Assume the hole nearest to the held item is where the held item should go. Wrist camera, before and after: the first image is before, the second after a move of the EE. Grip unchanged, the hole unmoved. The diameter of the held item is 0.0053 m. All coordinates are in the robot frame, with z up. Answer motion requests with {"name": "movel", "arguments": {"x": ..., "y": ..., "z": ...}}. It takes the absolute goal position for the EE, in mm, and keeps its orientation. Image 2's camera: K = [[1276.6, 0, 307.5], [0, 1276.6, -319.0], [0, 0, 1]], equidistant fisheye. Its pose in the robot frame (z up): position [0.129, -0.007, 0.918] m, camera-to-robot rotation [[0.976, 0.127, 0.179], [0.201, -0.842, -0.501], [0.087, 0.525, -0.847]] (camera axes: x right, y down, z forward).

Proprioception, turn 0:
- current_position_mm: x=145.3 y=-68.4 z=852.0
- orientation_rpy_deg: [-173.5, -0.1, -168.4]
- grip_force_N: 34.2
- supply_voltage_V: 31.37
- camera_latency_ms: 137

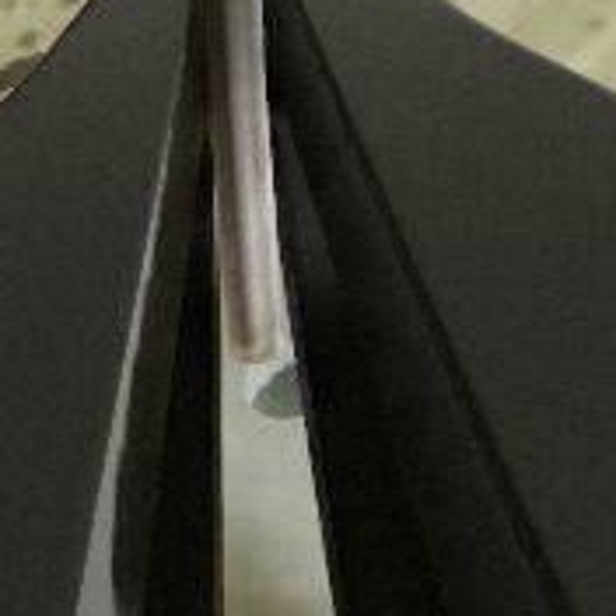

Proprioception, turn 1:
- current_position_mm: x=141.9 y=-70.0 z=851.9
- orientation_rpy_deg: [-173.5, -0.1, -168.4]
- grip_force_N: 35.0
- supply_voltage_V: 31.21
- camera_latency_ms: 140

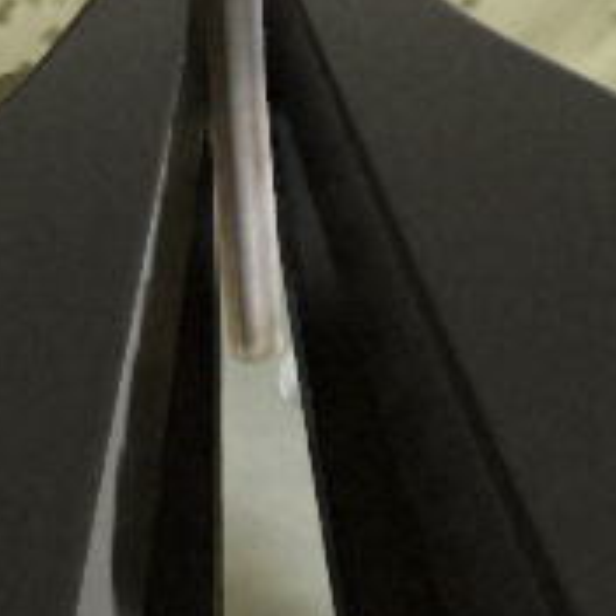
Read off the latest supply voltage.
31.21 V
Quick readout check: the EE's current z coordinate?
851.9 mm
